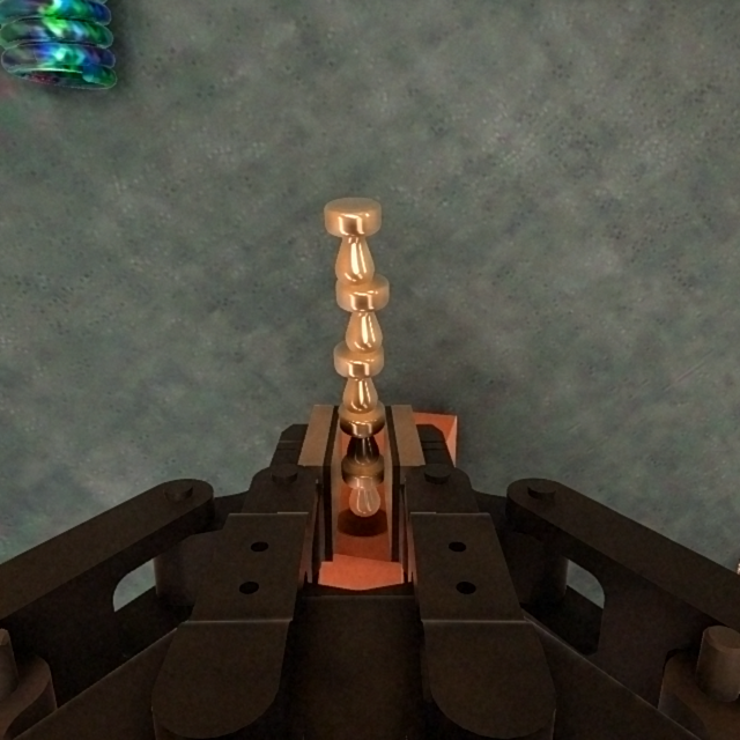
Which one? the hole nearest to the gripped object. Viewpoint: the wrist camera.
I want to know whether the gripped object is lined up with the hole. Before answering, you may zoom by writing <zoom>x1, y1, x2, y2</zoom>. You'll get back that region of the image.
<zoom>210, 340, 470, 600</zoom>
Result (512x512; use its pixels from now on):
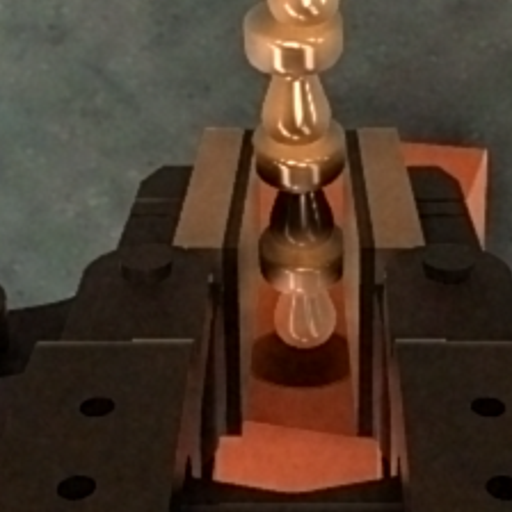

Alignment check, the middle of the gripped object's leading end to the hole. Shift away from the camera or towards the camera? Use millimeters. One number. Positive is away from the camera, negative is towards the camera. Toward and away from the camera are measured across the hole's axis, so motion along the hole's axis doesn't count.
3.6

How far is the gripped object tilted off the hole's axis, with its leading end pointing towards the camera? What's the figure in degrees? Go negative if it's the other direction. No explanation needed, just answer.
-14

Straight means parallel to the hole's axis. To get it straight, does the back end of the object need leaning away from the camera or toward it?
Away from the camera

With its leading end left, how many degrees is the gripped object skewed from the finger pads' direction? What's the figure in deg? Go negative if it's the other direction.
-1

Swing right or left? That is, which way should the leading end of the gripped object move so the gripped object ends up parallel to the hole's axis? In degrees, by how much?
1 deg left

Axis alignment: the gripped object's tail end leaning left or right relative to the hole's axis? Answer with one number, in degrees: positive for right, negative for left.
-1

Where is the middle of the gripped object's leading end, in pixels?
[305, 332]

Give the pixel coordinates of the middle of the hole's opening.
[302, 356]

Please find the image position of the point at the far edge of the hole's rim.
[302, 328]

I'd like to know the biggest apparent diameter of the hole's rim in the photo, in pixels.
111

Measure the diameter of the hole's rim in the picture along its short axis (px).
58

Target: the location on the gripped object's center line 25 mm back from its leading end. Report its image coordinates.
[300, 186]

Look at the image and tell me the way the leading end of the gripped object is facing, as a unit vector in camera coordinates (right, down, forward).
[0.02, 0.85, 0.52]

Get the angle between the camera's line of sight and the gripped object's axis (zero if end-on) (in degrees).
46

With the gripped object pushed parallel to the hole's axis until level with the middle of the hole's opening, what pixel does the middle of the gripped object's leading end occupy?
[305, 370]

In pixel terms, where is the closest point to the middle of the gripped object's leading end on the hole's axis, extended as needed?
[302, 319]

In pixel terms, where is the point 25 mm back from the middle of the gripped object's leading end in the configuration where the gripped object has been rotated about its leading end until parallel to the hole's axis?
[304, 162]
